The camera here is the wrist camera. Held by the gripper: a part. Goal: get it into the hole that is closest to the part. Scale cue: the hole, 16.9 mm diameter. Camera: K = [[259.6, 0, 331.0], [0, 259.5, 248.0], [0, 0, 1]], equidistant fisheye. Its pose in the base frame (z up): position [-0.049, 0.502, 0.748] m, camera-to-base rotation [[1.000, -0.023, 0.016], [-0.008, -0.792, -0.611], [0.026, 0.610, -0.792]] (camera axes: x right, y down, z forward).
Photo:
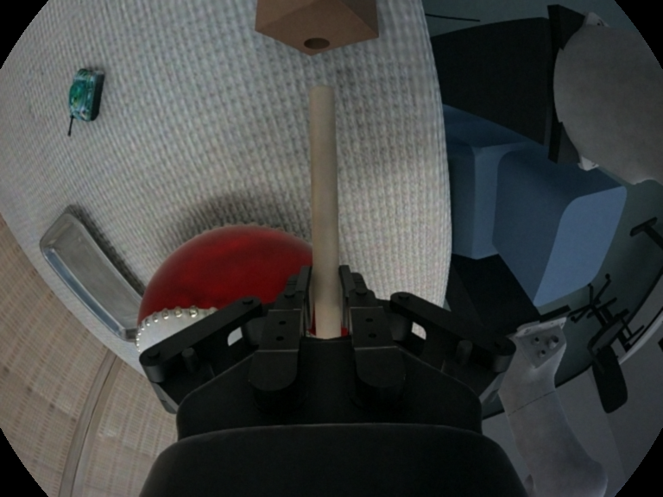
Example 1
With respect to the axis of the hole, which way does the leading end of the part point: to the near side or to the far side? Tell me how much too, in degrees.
far side, 9°

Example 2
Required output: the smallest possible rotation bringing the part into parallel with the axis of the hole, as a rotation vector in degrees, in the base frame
[9, 0, -1]

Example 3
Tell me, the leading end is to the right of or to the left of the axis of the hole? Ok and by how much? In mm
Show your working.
Leading end at x=321, y=89, hole at x=316, y=43
Gap along the axis ≈ 34.6 mm
Pushed straight in, it lands at x=321, y=43
Its miss has a component of 4.4 px right
Scale that way ≈ 1.56 px/mm
Offset = 4.4 / 1.56 = 2.8 mm
=> right, 2.8 mm

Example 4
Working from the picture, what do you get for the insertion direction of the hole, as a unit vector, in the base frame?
[0.00, 0.93, -0.37]

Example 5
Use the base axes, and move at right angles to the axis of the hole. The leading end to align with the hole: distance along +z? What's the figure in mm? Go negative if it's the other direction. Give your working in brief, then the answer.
Move right ≈ -2.8 mm, along [1.00, -0.01, -0.02]
Move to the far side ≈ 0.9 mm, along [-0.02, -0.37, -0.93]
z: -2.8 × -0.02 + 0.9 × -0.93 = -0.8 mm
=> -0.8

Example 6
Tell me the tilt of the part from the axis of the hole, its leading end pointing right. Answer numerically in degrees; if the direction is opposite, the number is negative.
0

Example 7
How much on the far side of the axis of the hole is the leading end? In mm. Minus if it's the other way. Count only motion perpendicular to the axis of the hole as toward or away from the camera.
-0.9
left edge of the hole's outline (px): x=303, y=44
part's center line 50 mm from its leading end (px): x=323, y=164
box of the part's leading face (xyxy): [309, 83, 333, 94]
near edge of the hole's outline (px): x=316, y=37
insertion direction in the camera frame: [-0.02, -0.96, -0.27]
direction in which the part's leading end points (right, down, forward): [-0.03, -0.99, -0.12]
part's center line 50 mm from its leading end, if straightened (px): x=323, y=166
